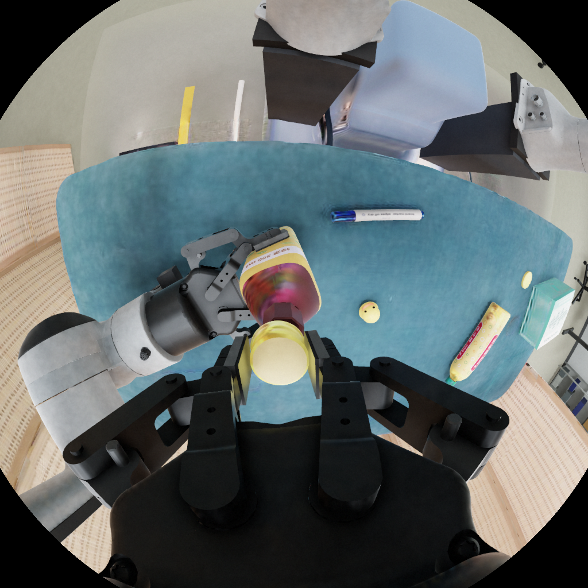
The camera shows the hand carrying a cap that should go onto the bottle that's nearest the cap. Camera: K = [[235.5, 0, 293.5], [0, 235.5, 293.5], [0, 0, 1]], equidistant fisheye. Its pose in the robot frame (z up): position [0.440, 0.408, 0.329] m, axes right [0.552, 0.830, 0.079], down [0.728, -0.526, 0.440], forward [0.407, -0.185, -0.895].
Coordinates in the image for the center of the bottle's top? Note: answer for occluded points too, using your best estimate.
(283, 334)
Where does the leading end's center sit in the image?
(278, 346)
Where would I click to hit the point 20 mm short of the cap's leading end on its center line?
(278, 359)
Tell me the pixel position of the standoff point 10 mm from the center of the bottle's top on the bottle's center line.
(284, 344)
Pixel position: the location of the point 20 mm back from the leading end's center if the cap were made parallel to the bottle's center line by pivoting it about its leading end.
(278, 368)
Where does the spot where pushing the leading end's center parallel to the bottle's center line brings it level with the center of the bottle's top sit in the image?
(277, 338)
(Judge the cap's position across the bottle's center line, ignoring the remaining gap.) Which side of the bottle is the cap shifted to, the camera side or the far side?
The far side, 3 mm.
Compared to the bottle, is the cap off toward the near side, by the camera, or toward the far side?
Toward the far side, 3 mm.
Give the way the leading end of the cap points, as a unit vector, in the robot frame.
[0.24, -0.17, -0.96]
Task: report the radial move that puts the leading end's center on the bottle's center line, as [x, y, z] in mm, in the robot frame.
[-0.5, 4.7, 0.0]
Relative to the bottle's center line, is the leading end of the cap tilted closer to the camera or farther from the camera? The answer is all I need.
Farther
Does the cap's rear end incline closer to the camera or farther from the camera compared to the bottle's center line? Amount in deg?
Closer, 17°
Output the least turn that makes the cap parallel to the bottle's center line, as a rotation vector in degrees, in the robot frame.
[10, 14, 0]
